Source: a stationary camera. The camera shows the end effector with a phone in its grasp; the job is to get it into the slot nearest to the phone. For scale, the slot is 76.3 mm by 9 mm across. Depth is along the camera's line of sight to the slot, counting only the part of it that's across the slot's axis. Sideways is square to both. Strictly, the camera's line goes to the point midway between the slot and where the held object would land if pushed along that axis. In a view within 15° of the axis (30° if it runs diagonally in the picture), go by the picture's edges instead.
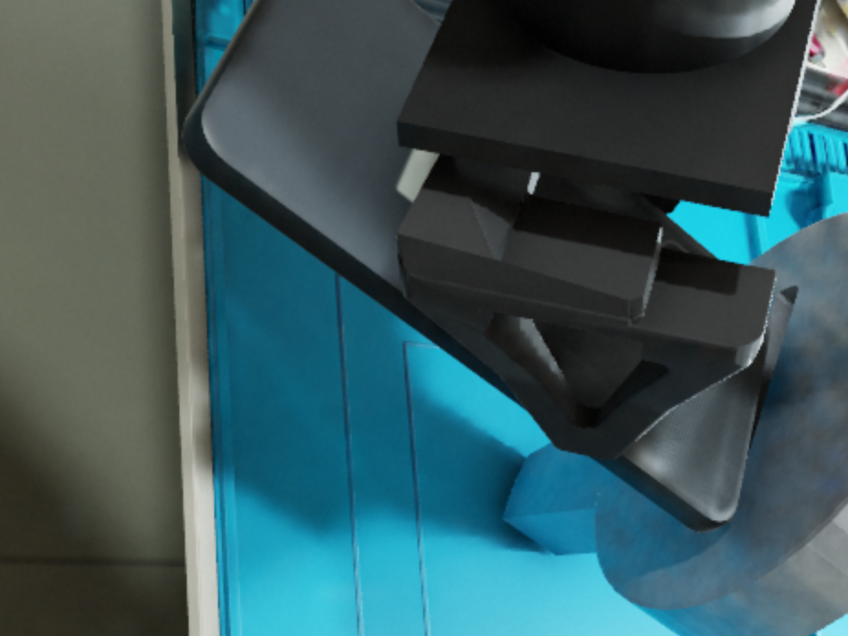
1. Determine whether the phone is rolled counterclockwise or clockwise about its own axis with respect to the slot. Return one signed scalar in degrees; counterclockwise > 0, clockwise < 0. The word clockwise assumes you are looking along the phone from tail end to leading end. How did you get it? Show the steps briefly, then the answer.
Across its leading end, its midline runs from (726, 528) to (766, 324)
Matched to the slot, that would run from (714, 531) to (777, 319)
So it's rolled about 7° counterclockwise
Final answer: 7
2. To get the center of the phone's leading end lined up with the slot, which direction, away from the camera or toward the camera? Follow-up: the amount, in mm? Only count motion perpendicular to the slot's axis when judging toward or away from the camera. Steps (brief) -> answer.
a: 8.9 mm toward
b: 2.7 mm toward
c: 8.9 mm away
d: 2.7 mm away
Leading end at (747, 421), slot at (754, 399)
Gap along the axis ≈ 2.6 mm
Pushed straight in, it lands at (754, 426)
Its miss has a component of 17.2 px toward the camera
Scale that way ≈ 1.94 px/mm
Offset = 17.2 / 1.94 = 8.9 mm
Final answer: c
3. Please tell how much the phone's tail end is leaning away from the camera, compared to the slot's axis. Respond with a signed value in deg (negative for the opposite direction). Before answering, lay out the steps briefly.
If it were straight, the phone would be seen about 60° from end-on
It's seen about 59° from end-on
Its tail end leans 60 - 59 = 1° toward the camera, so its leading end points away from the camera
Final answer: -1
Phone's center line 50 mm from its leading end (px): (606, 309)
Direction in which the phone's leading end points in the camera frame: [0.73, 0.55, 0.41]
